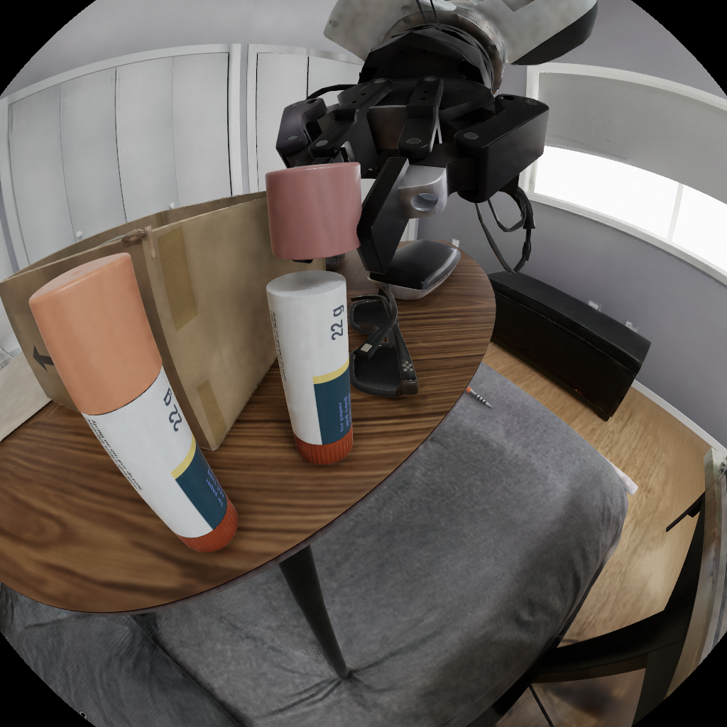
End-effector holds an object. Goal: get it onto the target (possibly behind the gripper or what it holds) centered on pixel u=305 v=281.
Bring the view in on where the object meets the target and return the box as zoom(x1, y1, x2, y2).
zoom(220, 150, 450, 380)
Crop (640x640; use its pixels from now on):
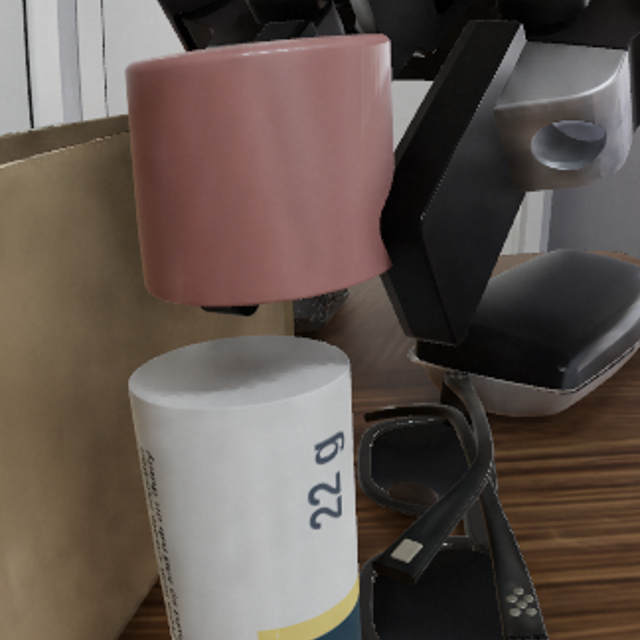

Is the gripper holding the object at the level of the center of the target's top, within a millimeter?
no

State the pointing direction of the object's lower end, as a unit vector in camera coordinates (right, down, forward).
[0.05, 0.79, 0.61]

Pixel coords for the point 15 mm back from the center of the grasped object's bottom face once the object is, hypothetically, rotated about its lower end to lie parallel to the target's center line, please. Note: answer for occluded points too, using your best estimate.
[264, 130]

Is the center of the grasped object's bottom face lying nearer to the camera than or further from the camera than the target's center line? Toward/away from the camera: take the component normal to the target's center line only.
nearer

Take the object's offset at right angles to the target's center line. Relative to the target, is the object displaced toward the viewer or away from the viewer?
Toward the viewer

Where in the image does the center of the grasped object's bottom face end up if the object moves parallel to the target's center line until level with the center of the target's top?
[278, 379]

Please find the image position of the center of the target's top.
[238, 367]

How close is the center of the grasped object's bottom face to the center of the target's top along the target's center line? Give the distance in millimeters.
13.3 mm

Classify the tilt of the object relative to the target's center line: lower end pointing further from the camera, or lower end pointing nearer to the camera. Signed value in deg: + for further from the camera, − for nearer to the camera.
4

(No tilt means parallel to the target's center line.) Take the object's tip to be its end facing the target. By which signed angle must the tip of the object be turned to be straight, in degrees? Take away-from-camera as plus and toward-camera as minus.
-4°

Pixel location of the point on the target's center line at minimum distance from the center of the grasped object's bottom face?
[229, 259]

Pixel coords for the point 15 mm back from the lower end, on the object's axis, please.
[257, 132]

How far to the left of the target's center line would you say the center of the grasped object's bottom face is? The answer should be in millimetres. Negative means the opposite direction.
-4.6

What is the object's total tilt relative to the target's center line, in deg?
5 degrees
